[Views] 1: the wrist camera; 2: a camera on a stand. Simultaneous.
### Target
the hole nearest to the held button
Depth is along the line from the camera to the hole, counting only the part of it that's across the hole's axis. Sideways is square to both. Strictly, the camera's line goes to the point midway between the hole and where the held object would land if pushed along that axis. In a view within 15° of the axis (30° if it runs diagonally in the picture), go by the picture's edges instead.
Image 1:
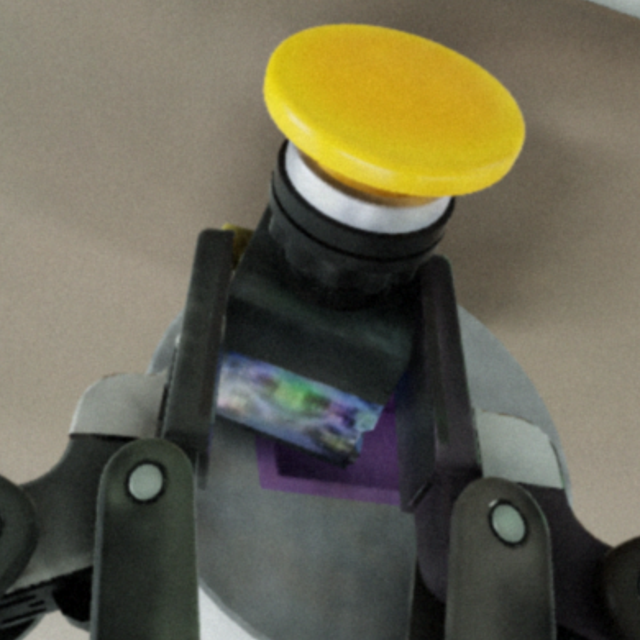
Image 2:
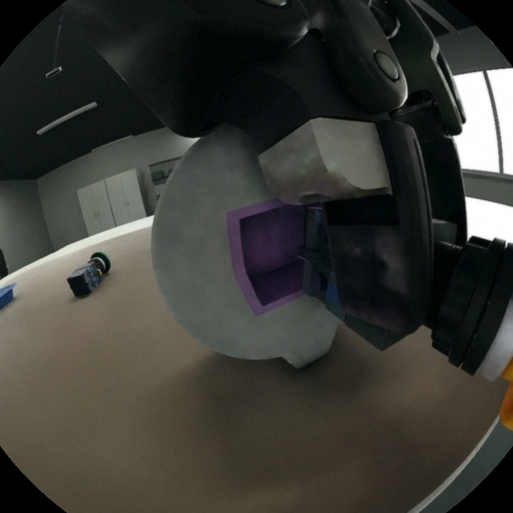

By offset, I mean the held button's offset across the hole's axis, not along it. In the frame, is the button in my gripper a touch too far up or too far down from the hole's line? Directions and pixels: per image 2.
up

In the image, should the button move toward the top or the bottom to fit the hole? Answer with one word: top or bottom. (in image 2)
bottom

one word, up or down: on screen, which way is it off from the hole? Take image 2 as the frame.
up

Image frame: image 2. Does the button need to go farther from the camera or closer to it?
Closer to the camera, by 14 mm.

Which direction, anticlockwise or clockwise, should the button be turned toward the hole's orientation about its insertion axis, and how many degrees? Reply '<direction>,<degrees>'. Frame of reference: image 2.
anticlockwise,15

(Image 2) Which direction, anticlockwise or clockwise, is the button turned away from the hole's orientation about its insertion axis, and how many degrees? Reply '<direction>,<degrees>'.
clockwise,15
